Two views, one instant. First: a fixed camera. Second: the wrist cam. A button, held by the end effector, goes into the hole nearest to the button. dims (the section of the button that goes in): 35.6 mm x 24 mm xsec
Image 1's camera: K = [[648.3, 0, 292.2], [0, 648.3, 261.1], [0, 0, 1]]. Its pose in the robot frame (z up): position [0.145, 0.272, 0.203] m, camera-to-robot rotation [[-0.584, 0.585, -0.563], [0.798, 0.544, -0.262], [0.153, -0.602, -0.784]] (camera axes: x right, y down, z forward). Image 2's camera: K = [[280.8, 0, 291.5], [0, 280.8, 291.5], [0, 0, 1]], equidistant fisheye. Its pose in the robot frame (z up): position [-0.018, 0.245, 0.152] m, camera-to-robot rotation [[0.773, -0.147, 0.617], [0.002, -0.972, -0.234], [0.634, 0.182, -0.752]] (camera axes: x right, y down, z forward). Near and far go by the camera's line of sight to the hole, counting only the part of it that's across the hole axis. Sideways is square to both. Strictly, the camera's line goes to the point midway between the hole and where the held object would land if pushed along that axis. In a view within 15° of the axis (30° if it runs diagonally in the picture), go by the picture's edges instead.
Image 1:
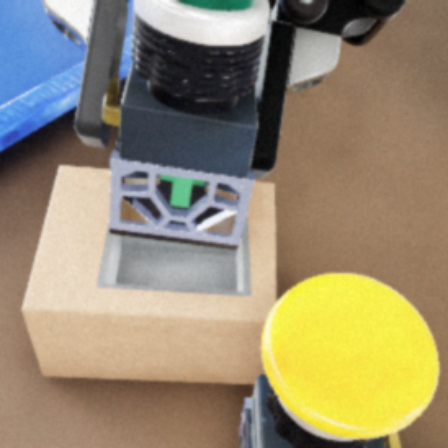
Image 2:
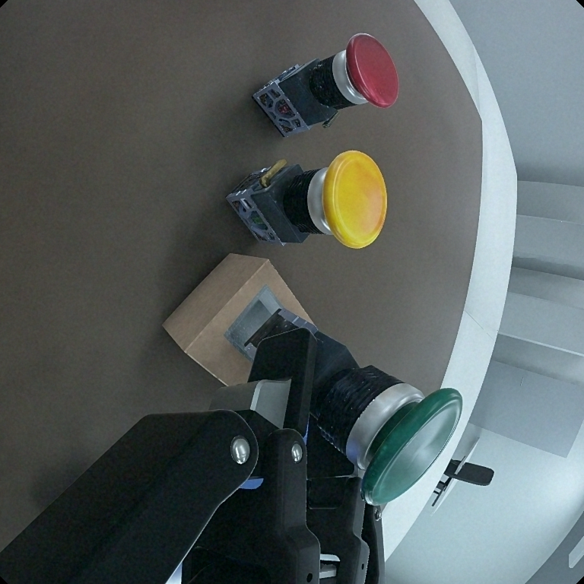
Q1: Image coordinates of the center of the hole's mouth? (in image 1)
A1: (178, 249)
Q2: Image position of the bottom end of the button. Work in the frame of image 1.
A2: (177, 217)
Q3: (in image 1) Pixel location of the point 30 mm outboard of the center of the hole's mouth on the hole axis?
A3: (180, 179)
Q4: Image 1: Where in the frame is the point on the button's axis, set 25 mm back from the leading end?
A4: (187, 145)
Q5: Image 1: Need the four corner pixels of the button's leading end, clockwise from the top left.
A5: (120, 184), (238, 201), (237, 252), (108, 235)
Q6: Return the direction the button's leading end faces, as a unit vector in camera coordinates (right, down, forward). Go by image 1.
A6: [-0.22, 0.70, 0.67]
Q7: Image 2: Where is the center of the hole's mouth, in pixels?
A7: (269, 336)
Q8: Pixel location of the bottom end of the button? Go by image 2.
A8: (282, 349)
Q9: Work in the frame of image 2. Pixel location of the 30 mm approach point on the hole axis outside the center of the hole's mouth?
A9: (312, 358)
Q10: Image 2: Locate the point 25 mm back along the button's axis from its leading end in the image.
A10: (313, 375)
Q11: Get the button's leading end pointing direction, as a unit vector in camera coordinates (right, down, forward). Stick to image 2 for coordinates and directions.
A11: [-0.50, -0.23, 0.83]
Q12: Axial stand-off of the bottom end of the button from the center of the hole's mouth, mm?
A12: 12 mm
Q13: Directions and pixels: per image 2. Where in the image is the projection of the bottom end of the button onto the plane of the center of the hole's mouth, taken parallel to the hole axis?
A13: (267, 341)
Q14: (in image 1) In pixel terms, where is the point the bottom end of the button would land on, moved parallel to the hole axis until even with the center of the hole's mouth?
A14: (177, 243)
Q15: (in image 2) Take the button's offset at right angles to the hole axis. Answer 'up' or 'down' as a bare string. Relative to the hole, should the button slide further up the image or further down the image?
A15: up
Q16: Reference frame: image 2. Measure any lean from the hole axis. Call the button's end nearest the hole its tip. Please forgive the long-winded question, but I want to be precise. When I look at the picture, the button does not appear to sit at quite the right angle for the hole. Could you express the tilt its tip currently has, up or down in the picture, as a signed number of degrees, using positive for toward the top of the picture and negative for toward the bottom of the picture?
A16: +7°
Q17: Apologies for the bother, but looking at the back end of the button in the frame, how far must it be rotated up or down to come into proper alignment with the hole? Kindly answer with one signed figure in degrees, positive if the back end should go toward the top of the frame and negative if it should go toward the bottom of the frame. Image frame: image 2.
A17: +7°
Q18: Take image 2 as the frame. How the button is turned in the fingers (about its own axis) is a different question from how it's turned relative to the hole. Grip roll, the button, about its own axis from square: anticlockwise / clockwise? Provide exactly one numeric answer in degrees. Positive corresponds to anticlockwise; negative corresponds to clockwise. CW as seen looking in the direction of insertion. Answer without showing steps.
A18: 0
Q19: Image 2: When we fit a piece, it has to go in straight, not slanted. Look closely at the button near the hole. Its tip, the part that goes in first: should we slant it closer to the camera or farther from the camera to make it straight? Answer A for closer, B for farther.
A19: A
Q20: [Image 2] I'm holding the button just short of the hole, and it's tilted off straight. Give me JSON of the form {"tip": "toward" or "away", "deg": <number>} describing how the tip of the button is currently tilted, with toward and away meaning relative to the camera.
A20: {"tip": "away", "deg": 6}
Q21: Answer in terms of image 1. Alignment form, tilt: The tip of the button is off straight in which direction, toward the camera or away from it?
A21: The tip is off straight by 8° toward the camera.
